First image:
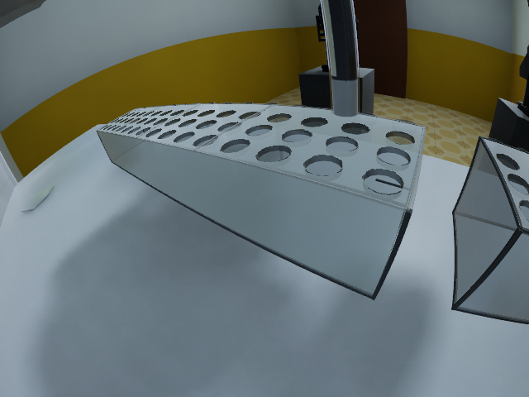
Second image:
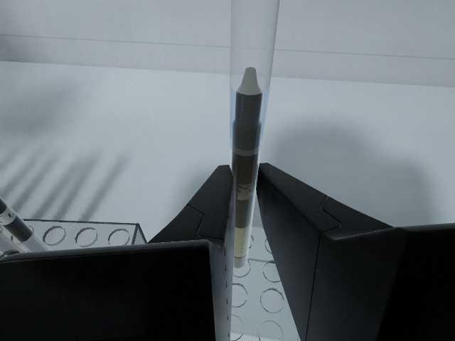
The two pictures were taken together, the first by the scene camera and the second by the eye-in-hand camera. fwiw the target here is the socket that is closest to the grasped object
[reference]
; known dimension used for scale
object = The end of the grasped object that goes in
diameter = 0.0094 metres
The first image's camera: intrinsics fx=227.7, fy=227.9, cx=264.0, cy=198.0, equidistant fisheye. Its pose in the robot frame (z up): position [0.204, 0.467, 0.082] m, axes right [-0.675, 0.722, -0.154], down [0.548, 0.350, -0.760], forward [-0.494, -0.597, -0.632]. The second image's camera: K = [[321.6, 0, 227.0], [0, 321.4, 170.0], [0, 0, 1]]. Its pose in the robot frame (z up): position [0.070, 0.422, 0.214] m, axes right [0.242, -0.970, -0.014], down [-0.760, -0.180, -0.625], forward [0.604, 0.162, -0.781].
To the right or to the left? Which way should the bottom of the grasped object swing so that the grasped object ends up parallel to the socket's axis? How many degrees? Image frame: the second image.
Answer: 1° right

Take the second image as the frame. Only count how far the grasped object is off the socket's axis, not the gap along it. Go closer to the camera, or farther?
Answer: Farther.

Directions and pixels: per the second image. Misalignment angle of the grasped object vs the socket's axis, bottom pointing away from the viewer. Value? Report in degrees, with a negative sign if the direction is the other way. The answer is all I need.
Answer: 0
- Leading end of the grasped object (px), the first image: (345, 112)
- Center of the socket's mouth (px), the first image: (341, 143)
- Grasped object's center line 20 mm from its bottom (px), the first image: (342, 53)
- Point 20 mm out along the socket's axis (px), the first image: (341, 88)
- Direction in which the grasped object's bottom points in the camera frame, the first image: [0.17, 0.76, 0.63]
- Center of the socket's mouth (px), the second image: (239, 265)
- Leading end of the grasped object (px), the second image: (238, 260)
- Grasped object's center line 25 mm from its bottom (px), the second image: (239, 237)
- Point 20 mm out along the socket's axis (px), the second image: (240, 249)
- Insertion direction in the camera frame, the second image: [0.01, 0.62, 0.78]
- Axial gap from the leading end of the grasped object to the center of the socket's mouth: 11.2 mm
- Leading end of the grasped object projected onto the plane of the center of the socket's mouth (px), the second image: (237, 268)
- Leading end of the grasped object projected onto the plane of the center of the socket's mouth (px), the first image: (345, 142)

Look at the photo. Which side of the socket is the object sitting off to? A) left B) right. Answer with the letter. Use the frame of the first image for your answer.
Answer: B

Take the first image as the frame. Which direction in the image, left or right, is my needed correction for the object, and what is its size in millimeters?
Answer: Left, 1.1 mm
